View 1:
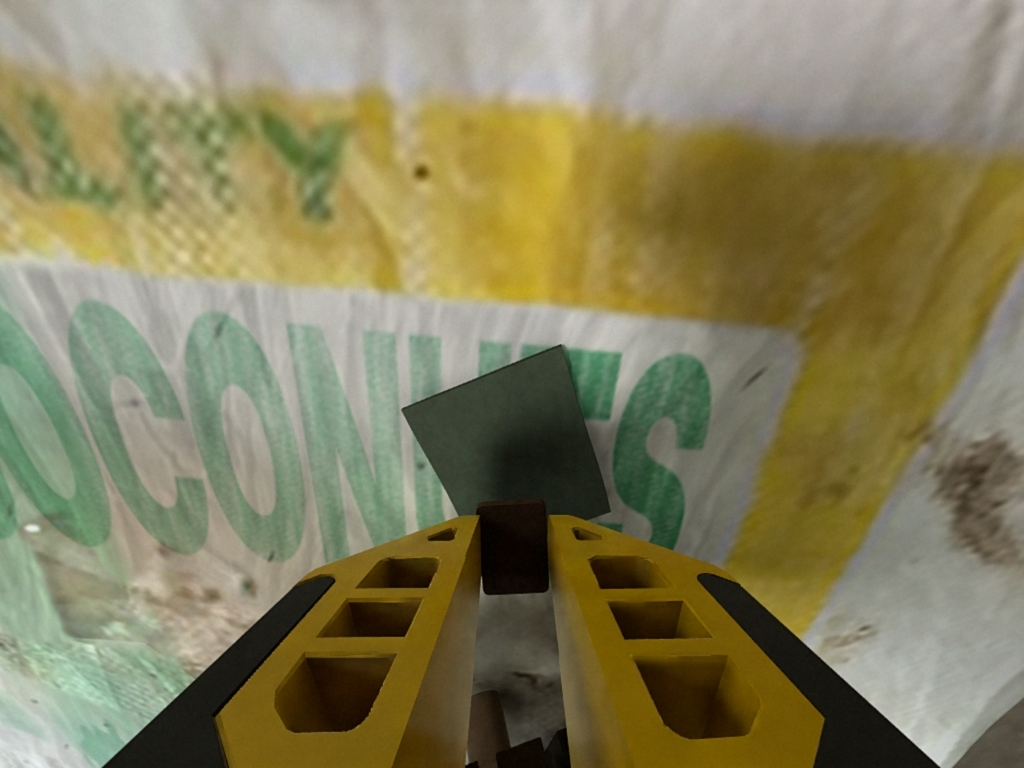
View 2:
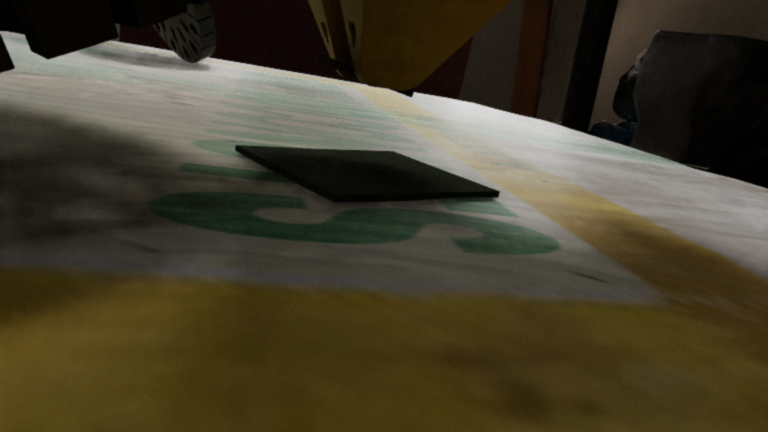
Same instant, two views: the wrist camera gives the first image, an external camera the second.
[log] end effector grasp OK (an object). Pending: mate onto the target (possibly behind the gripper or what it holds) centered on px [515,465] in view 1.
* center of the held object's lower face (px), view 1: [513, 545]
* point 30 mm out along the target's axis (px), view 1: [512, 546]
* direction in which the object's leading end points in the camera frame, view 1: [0.00, -0.22, 0.97]
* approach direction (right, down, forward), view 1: [0.02, -0.40, 0.92]
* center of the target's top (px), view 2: [369, 168]
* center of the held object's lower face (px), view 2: [363, 79]
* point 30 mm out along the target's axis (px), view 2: [388, 59]
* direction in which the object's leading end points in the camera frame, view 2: [-0.35, 0.90, 0.25]
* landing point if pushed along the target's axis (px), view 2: [349, 166]
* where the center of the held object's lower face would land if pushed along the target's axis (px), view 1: [515, 482]

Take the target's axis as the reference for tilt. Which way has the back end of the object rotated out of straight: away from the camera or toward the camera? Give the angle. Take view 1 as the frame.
Toward the camera, 10.4°

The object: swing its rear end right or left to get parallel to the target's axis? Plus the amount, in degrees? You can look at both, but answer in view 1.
left, 1.0°

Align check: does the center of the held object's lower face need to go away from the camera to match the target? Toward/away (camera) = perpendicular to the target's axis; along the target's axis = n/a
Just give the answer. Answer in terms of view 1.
no

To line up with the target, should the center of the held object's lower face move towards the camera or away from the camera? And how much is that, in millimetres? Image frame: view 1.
towards, 5.8 mm

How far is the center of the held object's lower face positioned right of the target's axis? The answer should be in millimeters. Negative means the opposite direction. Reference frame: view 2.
-5.6
